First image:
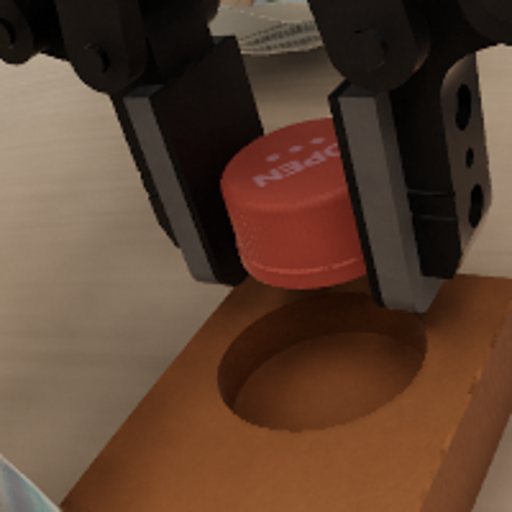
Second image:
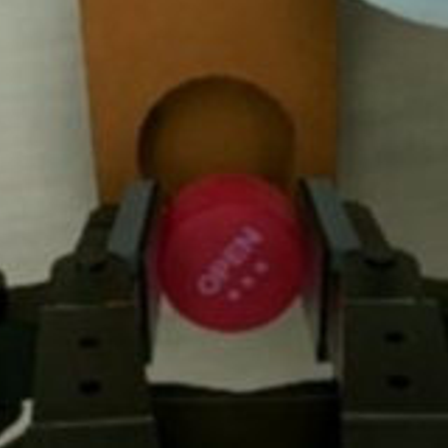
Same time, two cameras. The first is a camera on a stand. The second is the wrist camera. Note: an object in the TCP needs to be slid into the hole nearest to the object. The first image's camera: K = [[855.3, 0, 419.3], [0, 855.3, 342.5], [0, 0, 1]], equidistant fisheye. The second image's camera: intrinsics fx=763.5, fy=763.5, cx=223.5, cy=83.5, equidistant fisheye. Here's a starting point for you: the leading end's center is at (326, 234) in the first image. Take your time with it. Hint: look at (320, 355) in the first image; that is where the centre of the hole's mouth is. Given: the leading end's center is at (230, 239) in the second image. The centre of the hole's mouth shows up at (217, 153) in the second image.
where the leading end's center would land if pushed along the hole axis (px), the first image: (343, 305)
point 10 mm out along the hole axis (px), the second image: (217, 171)
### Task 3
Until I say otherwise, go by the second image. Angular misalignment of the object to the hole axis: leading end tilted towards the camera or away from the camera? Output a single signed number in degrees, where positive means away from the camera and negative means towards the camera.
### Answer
3
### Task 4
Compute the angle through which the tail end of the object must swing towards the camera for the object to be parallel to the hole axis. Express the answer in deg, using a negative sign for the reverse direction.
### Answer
-3
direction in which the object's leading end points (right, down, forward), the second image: [-0.01, -0.23, 0.97]
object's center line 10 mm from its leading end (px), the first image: (313, 183)
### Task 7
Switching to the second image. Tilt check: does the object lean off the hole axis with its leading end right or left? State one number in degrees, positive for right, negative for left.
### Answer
1
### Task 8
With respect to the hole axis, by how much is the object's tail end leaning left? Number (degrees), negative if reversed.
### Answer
1
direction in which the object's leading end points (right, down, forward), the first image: [0.15, 0.74, 0.65]
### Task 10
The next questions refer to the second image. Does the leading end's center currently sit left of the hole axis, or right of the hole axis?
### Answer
right
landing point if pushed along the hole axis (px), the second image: (228, 209)
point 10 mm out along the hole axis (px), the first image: (306, 305)
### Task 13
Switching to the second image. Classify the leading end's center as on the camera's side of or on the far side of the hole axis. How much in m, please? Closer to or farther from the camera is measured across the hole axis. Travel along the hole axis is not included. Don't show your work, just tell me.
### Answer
0.0133 m to the far side
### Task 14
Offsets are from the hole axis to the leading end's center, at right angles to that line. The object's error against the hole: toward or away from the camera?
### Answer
Away
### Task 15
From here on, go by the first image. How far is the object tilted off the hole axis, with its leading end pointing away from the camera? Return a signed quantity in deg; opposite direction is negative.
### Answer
3
